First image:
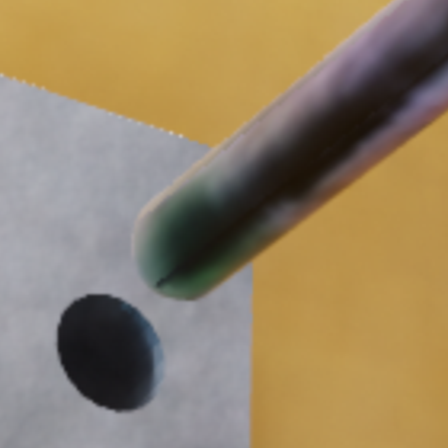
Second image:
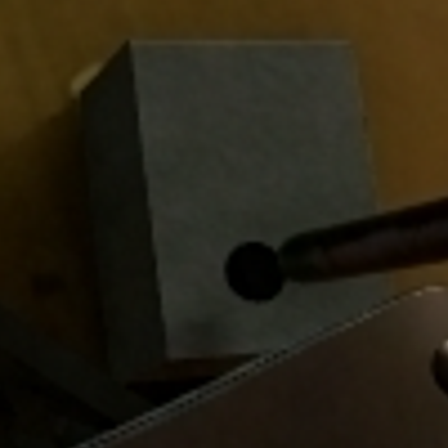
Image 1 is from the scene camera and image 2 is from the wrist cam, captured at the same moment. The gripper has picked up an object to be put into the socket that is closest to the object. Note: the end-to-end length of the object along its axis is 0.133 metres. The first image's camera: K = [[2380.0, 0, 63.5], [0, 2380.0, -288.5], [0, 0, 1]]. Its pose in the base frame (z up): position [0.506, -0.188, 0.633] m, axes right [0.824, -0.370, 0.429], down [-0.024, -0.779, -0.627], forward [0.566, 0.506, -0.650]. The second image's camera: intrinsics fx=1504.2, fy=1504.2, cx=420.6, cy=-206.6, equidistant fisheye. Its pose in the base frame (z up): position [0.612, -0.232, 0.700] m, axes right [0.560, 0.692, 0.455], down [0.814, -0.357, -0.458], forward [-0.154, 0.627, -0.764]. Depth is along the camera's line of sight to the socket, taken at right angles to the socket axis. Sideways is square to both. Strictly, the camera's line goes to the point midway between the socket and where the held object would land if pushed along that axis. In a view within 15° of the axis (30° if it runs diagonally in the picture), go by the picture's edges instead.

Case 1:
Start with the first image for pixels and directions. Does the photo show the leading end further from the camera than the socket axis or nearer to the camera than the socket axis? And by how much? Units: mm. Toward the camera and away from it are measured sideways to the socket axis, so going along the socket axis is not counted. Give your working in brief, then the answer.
The first image: leading end at [163, 260], socket at [111, 351]
The second image: leading end at [298, 259], socket at [255, 272]
Let g be the gap along the axis, d the offset away from the first image's camera, and s the offset to the right in the first image
s ≈ -2.2 mm
In the first image it looks 8.4 mm out along the axis: 0.62 g + 0.78 d + 0.01 s = 8.4
In the second image it looks 1.4 mm across the axis (down is positive): 0.83 d + 0.56 s = 1.4
Solving: g = 9.6 mm, d = 3.2 mm
Answer: further, 3.2 mm
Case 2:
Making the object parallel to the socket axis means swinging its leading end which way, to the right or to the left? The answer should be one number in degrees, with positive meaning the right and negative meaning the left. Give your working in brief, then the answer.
Leading end at [163, 260]
30 mm back along its center line: [381, 88]
If it were straight, that would be at [341, 74]
The difference has a component of 38.3 px to the right
At about 13.24 px/mm, that's 38.3 / 13.24 = 2.9 mm
Its back end leans asin(2.9 / 30) = 6° that way, so its leading end points to the left
Answer: 6
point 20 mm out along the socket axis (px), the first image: [220, 240]
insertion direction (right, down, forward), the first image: [-0.43, 0.63, 0.65]
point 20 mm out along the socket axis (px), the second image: [302, 248]
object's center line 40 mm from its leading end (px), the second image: [415, 236]
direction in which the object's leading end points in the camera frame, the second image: [-0.48, 0.35, 0.81]
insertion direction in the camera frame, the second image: [-0.46, 0.46, 0.76]
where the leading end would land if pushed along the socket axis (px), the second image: [276, 270]
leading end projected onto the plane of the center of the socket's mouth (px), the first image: [113, 313]
